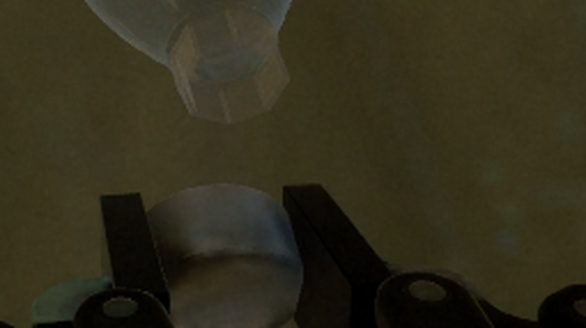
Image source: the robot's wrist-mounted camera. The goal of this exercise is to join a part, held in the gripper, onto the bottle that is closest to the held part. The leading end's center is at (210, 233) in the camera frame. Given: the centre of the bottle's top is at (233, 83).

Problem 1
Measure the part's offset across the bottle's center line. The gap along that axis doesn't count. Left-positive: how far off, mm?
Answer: 11.9 mm

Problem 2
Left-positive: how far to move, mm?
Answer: -11.9 mm

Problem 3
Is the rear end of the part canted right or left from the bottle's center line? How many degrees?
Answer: 2° left

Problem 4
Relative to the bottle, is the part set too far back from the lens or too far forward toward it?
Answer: Too far back from the lens, 1.7 mm.

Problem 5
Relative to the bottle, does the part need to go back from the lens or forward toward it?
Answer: Forward toward the lens, 1.7 mm.

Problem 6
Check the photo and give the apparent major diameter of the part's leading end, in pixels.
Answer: 160

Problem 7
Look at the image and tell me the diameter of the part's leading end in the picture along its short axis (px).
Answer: 99

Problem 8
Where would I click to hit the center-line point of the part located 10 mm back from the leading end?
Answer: (220, 281)

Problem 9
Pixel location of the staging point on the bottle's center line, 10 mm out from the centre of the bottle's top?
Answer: (244, 117)

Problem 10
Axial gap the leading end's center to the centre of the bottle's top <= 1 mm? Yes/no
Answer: no

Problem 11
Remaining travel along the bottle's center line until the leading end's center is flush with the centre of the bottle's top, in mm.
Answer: 34.0 mm

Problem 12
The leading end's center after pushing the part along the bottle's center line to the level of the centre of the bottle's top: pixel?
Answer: (178, 104)
